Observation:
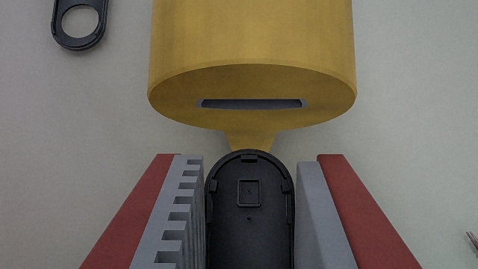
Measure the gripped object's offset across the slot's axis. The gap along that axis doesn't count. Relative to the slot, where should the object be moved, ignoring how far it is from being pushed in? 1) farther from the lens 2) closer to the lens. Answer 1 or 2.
2
